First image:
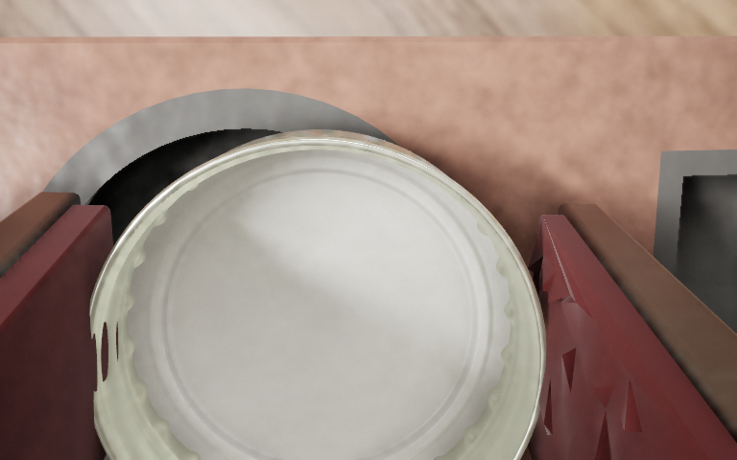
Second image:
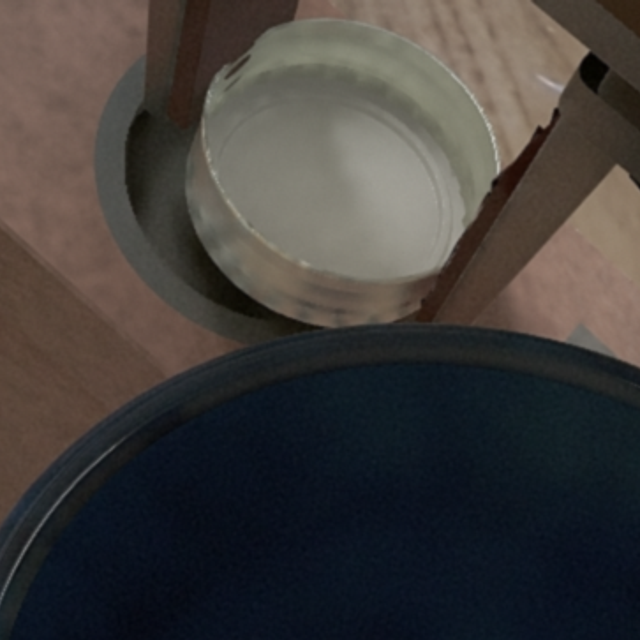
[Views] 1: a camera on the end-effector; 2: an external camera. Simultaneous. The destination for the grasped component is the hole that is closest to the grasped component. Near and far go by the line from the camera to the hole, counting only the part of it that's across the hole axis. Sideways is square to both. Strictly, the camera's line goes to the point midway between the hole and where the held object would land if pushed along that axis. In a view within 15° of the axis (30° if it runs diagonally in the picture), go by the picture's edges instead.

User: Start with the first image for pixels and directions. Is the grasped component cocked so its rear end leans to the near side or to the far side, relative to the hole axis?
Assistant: near side
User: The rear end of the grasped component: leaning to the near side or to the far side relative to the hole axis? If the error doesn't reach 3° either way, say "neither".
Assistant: neither
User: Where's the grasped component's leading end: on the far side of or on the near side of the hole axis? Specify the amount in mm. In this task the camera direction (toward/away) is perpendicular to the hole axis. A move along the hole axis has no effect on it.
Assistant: 0.3 mm to the near side
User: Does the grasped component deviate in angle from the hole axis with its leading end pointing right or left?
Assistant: right
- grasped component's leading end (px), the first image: (321, 320)
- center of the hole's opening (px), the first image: (248, 323)
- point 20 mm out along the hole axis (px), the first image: (250, 405)
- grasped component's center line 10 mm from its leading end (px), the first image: (318, 354)
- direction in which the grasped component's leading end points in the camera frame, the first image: [-0.03, -0.20, 0.98]
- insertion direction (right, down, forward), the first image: [-0.15, -0.22, 0.96]
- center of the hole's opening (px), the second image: (273, 181)
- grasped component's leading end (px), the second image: (327, 201)
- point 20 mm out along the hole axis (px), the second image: (323, 111)
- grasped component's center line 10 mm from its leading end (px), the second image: (347, 161)
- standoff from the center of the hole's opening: 3.6 mm
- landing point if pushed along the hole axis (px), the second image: (318, 212)
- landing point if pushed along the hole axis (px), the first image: (317, 309)
